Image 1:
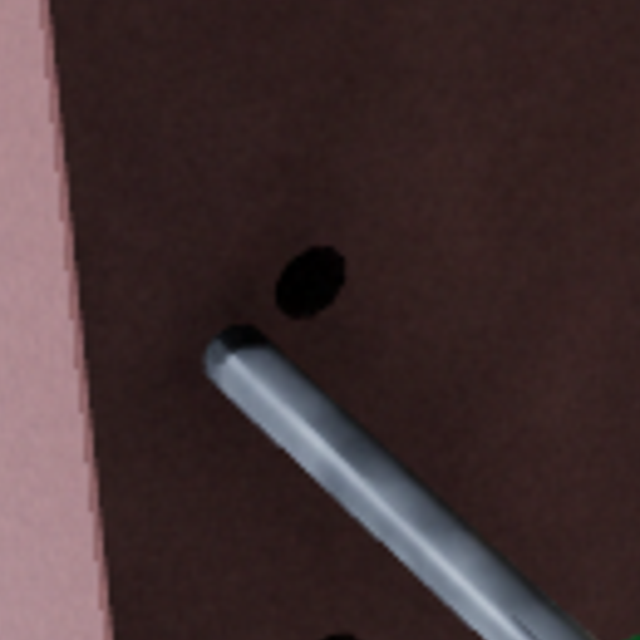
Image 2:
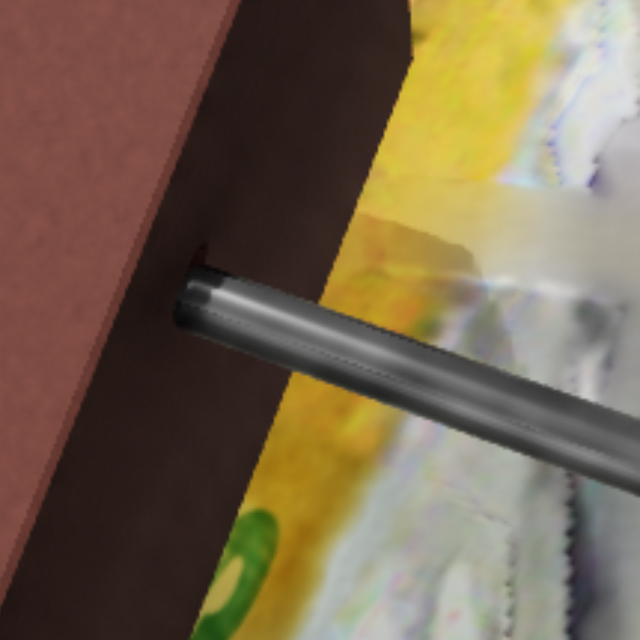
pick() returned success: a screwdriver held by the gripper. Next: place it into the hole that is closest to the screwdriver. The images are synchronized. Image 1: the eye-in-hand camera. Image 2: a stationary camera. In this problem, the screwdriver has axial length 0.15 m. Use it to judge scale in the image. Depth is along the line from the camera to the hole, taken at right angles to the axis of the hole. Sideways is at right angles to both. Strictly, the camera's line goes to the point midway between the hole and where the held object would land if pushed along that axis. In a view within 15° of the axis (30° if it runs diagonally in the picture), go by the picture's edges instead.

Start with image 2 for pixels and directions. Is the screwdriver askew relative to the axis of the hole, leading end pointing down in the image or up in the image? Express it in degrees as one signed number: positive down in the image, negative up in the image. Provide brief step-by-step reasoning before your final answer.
Leading end at (183, 293)
30 mm back along its center line: (575, 434)
If it were straight, that would be at (573, 439)
The difference has a component of 4.9 px up in the image
At about 14.2 px/mm, that's 4.9 / 14.2 = 0.3 mm
Its tail end leans asin(0.3 / 30) = 1° that way, so its leading end points down in the image
Answer: 1
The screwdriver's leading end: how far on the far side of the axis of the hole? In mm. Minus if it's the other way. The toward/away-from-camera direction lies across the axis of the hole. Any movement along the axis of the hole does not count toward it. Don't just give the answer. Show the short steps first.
Image 2: leading end at (183, 293), hole at (192, 277)
Image 1: leading end at (230, 350), hole at (311, 282)
Let g be the gap along the axis, d the offset away from image 2's camera, and s the offset downward in image 2
s ≈ 1.4 mm
In image 2 it looks -0.2 mm out along the axis: 0.98 g + 0.21 d = -0.2
In image 1 it looks 7.5 mm across the axis (down is positive): -0.86 d + 0.51 s = 7.5
Solving: g = 1.5 mm, d = -7.9 mm
Answer: -7.9
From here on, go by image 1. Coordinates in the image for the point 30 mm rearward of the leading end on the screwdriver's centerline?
(460, 564)
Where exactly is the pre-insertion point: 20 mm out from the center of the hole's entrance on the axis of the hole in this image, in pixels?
(463, 419)
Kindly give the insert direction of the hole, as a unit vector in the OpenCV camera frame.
[-0.62, -0.53, 0.58]
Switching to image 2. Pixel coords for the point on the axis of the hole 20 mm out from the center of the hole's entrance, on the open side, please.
(431, 366)
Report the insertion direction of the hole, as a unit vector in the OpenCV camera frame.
[-0.92, -0.34, 0.18]
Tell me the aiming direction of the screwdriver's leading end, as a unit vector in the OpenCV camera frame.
[-0.92, -0.33, 0.19]
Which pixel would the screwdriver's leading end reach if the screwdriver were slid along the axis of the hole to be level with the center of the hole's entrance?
(165, 286)
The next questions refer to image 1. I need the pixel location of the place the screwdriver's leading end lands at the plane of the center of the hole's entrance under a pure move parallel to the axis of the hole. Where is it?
(220, 340)
